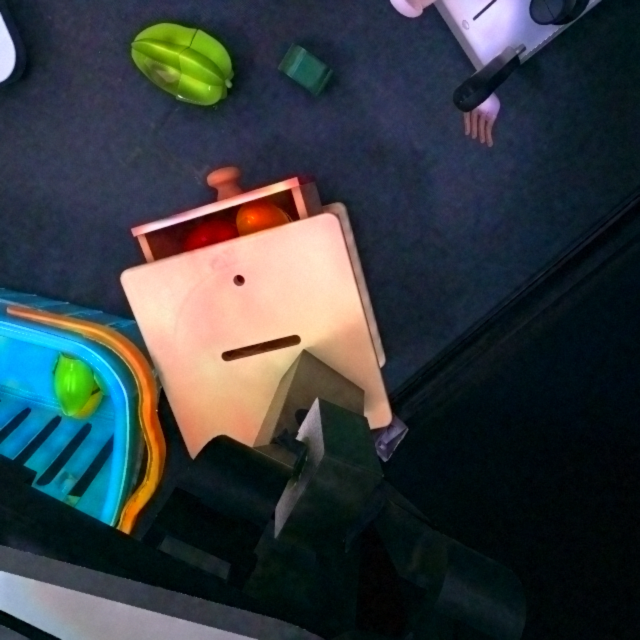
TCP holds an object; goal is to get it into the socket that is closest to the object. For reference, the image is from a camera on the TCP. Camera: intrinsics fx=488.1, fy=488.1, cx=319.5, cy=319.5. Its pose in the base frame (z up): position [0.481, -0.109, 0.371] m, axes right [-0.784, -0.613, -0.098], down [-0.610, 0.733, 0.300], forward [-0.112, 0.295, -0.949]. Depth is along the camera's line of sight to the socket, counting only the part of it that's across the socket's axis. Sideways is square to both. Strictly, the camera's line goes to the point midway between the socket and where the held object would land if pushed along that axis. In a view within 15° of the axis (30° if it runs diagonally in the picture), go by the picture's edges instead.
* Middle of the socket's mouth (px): x=294, y=516
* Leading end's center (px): x=301, y=511
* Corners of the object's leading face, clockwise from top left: x=276, y=470, x=323, y=487, x=331, y=560, x=274, y=541
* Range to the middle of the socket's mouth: 19.8 cm
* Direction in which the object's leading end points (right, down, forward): [-0.45, 0.85, 0.28]
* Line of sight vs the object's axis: 54 deg
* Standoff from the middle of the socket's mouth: 5.5 mm
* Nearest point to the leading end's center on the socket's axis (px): x=302, y=507
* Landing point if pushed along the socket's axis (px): x=293, y=521

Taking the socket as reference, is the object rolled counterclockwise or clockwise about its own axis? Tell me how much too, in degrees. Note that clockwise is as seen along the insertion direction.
9 deg counterclockwise

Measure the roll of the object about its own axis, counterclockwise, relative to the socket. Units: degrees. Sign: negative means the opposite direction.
+9

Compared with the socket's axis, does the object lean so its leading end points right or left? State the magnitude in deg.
9 deg right

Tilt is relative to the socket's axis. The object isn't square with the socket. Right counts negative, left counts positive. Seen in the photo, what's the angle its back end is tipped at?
9°

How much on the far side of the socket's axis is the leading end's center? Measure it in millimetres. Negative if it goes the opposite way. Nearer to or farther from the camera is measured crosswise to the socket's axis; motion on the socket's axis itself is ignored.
-2.1

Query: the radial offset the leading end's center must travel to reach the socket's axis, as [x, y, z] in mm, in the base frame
[0.1, 0.0, -2.2]

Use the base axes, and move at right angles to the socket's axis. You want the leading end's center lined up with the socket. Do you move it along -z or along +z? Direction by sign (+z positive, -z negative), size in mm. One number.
-2.2

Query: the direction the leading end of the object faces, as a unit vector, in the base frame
[-0.20, 0.98, 0.04]

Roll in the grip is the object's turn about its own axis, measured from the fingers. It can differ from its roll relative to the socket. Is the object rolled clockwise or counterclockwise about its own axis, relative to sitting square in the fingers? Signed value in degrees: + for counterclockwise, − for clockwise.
+10

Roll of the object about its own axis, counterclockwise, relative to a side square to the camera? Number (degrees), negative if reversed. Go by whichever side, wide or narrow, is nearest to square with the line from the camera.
+22

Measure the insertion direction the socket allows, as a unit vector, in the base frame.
[-0.05, 1.00, 0.00]
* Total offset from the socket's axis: 2.2 mm
